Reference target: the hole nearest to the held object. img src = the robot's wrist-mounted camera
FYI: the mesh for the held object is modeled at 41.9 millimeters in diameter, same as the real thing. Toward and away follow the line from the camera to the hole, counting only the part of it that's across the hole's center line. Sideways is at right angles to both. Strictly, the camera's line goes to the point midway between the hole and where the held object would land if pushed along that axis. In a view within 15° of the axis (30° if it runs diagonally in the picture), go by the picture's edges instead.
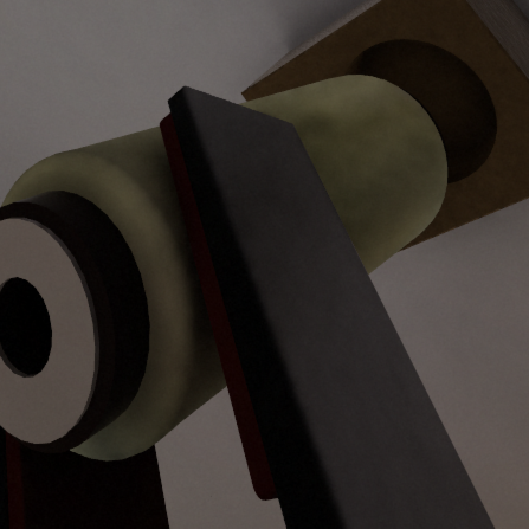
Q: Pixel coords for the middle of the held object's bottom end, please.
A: (372, 153)
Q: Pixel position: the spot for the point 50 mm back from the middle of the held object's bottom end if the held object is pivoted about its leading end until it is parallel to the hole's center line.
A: (304, 267)
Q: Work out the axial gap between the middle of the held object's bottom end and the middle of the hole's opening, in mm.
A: 23.8 mm
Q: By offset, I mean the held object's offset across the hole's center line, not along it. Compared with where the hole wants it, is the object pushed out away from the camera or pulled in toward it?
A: Pushed out
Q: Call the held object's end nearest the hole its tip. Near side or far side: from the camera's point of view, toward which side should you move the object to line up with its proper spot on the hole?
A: Near side
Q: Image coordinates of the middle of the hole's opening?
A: (413, 112)
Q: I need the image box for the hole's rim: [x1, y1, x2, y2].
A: [339, 39, 496, 184]
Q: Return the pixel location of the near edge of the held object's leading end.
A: (410, 93)
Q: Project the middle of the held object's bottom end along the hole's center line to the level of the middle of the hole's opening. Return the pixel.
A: (394, 116)
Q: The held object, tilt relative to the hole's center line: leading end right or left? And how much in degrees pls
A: right, 11.2 degrees
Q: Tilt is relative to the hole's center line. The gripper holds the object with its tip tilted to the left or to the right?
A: The tip is tilted to the right.
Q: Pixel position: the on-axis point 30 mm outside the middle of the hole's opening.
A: (387, 160)
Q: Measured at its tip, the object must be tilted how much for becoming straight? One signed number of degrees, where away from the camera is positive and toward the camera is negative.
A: -12.4°
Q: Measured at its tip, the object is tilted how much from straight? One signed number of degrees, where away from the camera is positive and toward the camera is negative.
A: +12.4°
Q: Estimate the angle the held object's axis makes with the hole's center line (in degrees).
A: 16.6 degrees
